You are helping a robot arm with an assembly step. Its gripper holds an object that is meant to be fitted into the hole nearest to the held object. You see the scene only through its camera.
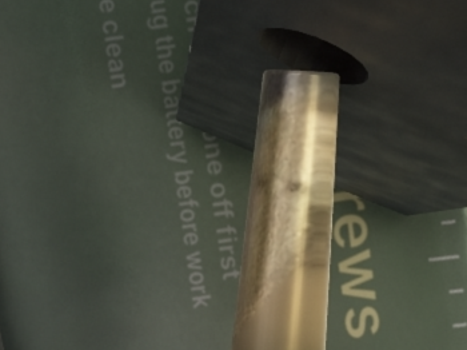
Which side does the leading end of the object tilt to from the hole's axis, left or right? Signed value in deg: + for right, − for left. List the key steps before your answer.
Leading end at [301, 71]
30 mm back along its center line: [281, 313]
If it were straight, that would be at [208, 306]
The difference has a component of 72.7 px right
At about 7.86 px/mm, that's 72.7 / 7.86 = 9.2 mm
Its rear end leans asin(9.2 / 30) = 18° that way, so its leading end points left
Answer: -18

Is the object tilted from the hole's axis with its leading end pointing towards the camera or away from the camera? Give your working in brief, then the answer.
If it were straight, the object would be seen about 74° from end-on
It's seen about 88° from end-on
Its rear end leans 88 - 74 = 14° away from the camera, so its leading end points towards the camera
Answer: towards
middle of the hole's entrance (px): [312, 57]
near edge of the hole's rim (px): [320, 38]
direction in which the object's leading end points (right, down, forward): [0.05, -0.95, -0.32]
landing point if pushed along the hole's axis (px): [307, 55]
